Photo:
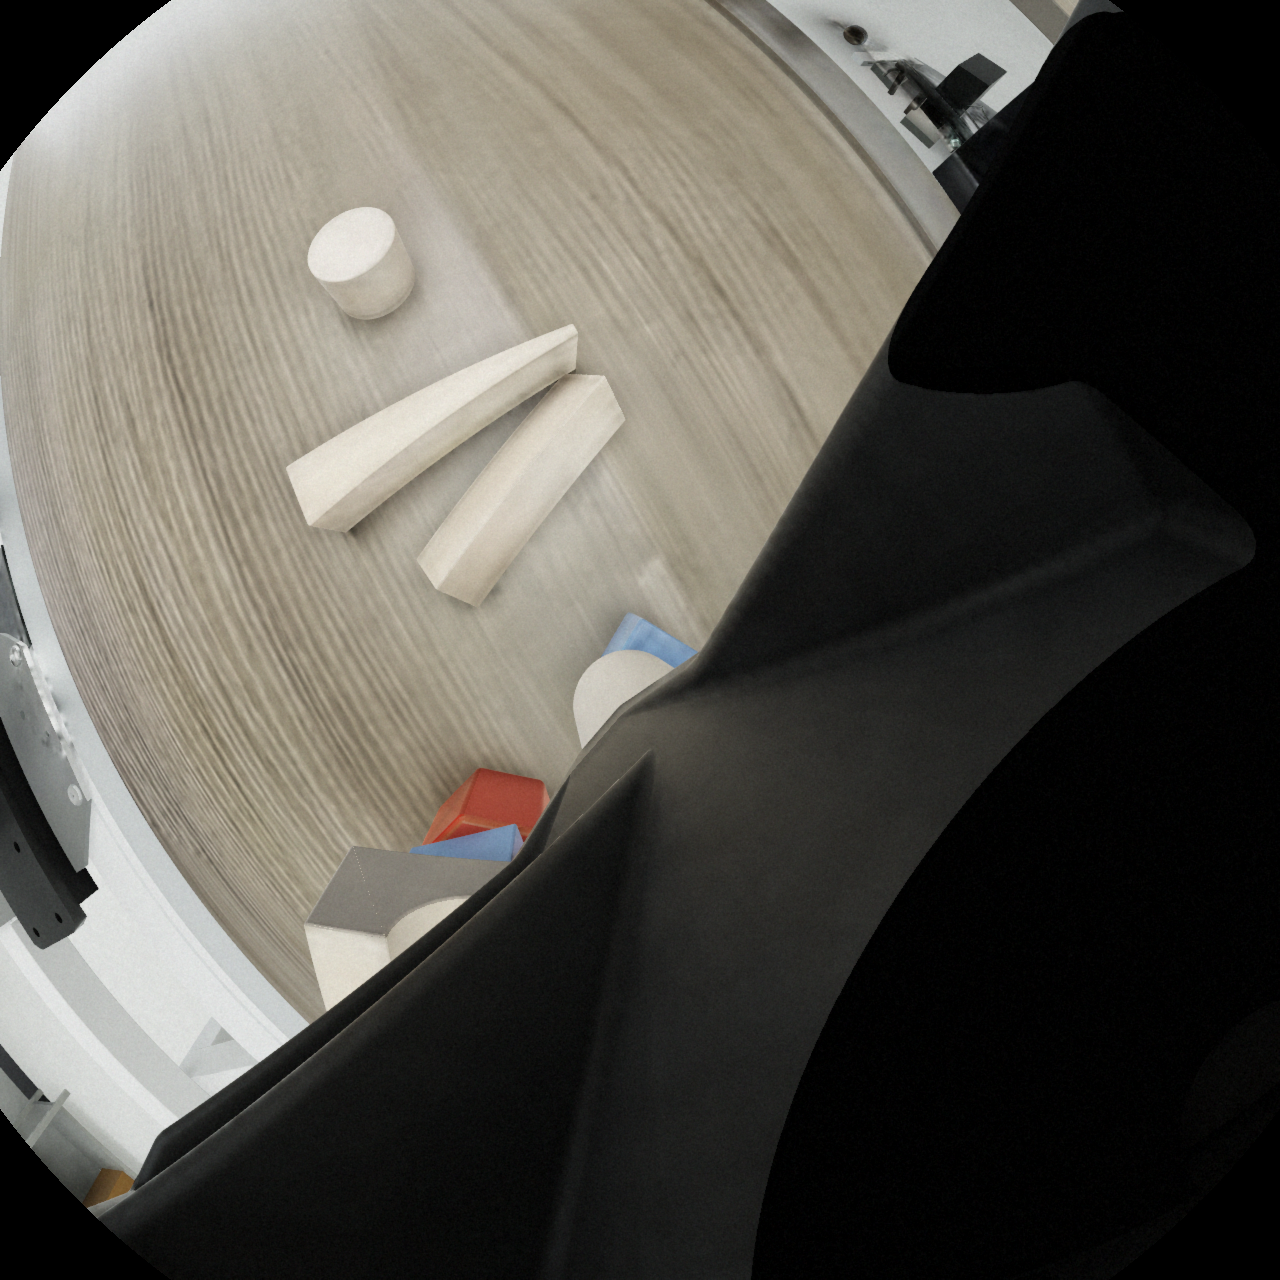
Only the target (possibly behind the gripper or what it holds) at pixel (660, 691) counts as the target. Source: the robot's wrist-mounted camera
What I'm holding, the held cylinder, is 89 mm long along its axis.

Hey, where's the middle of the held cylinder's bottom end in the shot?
x=628, y=704
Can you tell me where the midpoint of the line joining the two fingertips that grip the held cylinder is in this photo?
x=685, y=778
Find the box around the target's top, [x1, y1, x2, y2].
[585, 617, 731, 760]
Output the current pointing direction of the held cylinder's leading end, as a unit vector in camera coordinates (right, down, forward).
[-0.17, -0.10, 0.98]
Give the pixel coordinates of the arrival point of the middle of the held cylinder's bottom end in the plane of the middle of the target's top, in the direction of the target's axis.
x=627, y=702
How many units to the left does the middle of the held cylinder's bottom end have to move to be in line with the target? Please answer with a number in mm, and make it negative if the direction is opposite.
-8.8
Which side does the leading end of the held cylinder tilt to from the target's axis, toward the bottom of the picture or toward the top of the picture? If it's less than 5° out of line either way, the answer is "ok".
ok
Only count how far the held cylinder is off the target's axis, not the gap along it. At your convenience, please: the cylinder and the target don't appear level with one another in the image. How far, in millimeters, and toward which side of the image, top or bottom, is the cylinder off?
Toward the bottom, 2.8 mm
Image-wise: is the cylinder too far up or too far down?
Too far down
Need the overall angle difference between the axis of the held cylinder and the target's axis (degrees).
2
